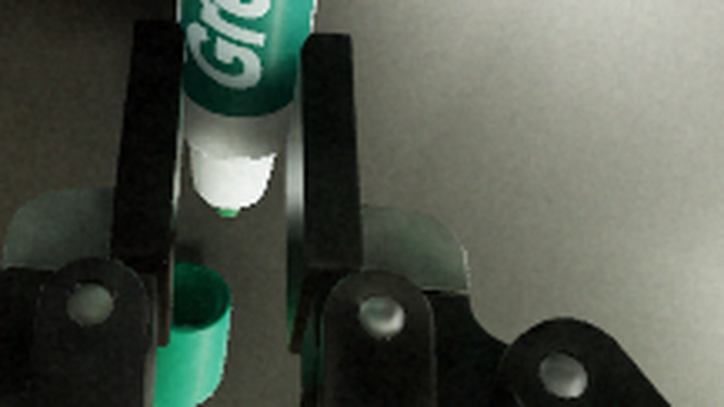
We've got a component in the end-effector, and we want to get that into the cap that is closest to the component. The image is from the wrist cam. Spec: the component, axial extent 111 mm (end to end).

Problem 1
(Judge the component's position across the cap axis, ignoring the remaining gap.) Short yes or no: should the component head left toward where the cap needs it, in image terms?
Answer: Yes
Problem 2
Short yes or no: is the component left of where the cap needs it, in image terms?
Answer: No
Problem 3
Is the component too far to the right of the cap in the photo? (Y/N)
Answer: Y
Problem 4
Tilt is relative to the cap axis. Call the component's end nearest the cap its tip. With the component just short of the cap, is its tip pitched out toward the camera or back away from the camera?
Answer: Back away from the camera
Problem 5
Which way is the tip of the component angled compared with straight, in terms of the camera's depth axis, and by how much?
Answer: Away from the camera, 3.6°
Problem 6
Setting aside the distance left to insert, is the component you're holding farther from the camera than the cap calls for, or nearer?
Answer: Nearer
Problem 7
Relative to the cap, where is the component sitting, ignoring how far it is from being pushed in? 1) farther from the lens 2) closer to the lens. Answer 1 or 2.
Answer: 2
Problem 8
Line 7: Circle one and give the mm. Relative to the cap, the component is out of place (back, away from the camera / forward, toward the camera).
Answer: Forward, toward the camera, 3.2 mm
